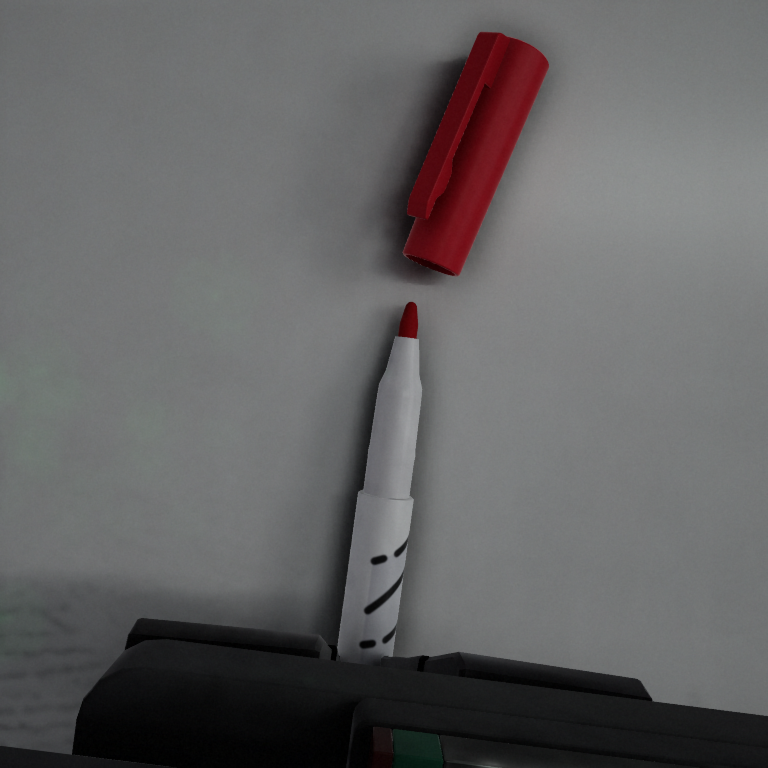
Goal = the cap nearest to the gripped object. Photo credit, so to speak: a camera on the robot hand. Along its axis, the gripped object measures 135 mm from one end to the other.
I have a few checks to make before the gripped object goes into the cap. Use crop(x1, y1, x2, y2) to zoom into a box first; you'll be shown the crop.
crop(250, 240, 510, 500)
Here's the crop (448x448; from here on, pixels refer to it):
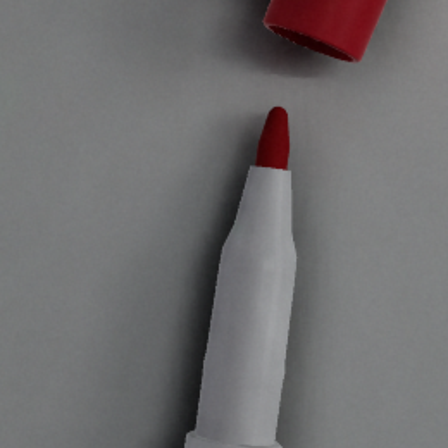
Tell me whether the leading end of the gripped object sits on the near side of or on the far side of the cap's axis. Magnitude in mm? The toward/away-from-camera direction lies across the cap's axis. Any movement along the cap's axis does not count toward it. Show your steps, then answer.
Leading end at (279, 106), cap at (311, 43)
Gap along the axis ≈ 6.9 mm
Pushed straight in, it lands at (304, 44)
Its miss has a component of 3.4 px to the far side
Scale that way ≈ 1.1 px/mm
Offset = 3.4 / 1.1 = 3.1 mm
Answer: 3.1 mm to the far side
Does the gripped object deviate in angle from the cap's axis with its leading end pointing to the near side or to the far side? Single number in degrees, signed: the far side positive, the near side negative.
+2
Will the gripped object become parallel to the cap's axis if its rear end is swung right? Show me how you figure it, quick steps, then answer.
Leading end at (279, 106)
30 mm back along its center line: (241, 389)
If it were straight, that would be at (171, 370)
The difference has a component of 71.3 px right
At about 9.5 px/mm, that's 71.3 / 9.5 = 7.5 mm
Its rear end leans asin(7.5 / 30) = 14° that way, so its leading end points left
Answer: No
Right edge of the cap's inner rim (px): (353, 60)
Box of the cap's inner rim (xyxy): [268, 25, 353, 61]
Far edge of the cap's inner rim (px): (309, 48)
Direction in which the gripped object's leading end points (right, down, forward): [0.13, -0.99, 0.00]
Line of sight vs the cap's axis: 83°
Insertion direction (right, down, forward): [0.38, -0.93, -0.04]
